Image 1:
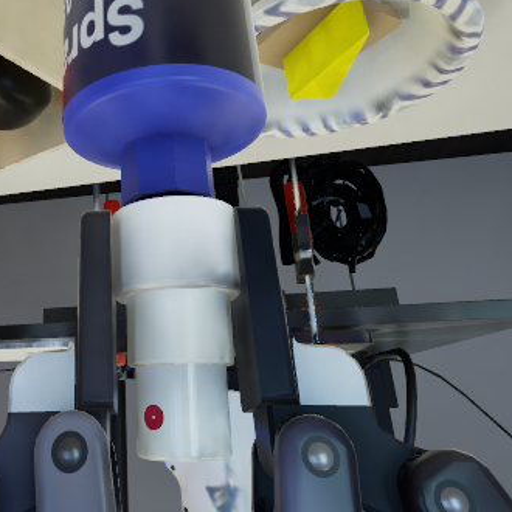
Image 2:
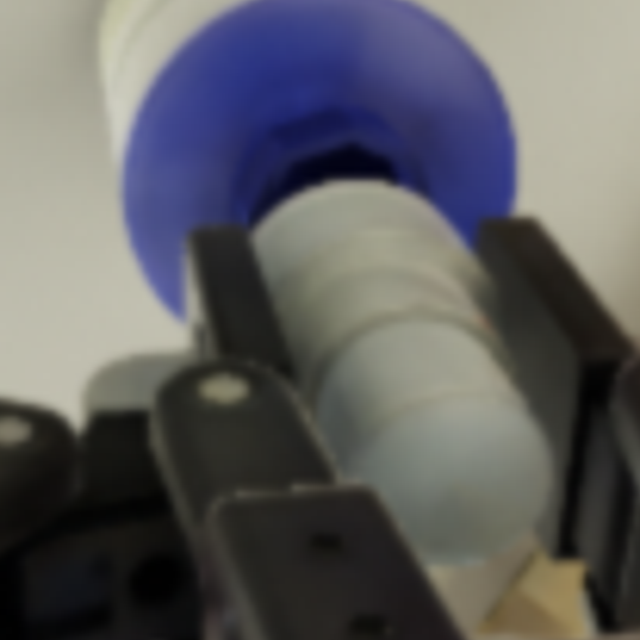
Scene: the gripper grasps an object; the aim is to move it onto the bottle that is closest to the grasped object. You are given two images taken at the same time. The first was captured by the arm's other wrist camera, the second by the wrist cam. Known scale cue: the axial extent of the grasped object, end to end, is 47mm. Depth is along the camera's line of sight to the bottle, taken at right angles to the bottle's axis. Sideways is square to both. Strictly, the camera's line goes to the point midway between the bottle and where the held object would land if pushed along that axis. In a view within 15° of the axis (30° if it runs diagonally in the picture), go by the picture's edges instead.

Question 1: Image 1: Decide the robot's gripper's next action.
Shift the object 6.9 mm away from the camera. Then guide it straight on.
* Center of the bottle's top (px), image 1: (169, 205)
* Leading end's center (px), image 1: (173, 217)
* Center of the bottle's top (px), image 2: (343, 224)
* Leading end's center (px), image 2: (347, 296)
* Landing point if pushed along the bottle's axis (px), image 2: (339, 281)
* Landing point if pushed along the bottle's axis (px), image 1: (171, 194)
